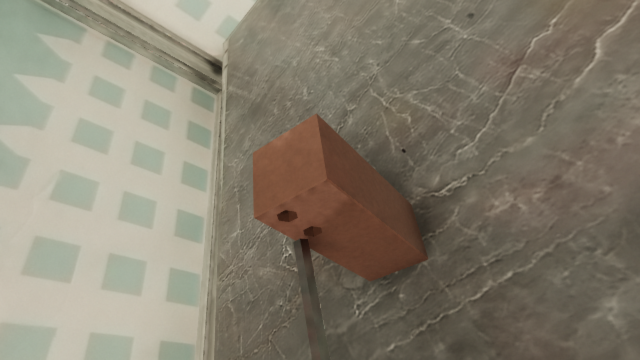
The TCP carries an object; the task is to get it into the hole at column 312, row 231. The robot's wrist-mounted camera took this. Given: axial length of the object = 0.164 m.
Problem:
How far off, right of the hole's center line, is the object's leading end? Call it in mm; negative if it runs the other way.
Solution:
-4

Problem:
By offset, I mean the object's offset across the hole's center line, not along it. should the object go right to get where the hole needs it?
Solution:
yes

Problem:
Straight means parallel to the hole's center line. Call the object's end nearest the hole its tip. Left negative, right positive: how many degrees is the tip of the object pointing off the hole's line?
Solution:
-4°

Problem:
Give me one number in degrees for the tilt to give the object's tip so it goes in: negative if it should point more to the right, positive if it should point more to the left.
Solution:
-4°

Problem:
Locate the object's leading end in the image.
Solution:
(301, 242)

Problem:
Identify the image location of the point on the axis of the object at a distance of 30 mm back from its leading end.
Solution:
(318, 342)

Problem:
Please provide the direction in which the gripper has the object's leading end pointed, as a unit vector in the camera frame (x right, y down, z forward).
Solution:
[-0.18, -0.77, 0.62]

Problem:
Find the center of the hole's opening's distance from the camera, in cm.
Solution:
12.1 cm

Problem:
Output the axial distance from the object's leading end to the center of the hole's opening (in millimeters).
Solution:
2 mm

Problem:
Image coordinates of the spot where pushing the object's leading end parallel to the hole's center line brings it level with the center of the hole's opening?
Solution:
(300, 236)

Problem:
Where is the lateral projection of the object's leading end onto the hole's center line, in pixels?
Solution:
(313, 237)
